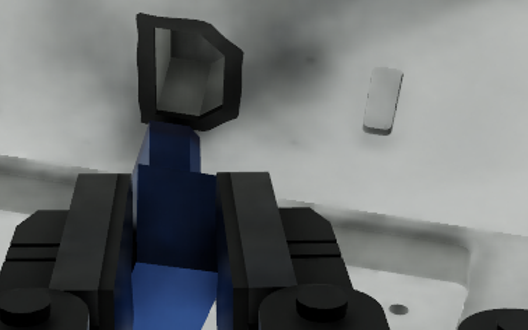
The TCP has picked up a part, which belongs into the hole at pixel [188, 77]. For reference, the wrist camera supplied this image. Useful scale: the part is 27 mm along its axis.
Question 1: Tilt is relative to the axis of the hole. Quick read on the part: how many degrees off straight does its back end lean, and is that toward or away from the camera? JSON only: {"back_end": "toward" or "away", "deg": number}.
{"back_end": "toward", "deg": 4.2}
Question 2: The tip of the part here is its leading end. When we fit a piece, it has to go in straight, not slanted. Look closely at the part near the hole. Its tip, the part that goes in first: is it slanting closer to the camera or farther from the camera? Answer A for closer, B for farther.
B
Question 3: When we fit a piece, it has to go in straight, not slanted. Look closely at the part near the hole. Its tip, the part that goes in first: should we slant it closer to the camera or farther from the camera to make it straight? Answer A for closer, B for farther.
A
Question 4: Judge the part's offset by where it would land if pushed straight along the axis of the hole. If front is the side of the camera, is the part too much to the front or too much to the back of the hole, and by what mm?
Too much to the back, 15.7 mm.
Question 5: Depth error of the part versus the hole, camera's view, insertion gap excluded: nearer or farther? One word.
farther
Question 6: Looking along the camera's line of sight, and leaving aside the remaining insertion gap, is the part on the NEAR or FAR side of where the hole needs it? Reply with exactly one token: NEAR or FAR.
FAR
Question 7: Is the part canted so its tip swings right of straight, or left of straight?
Left
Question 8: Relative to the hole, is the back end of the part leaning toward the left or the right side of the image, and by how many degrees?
Toward the right side, 11.1 degrees
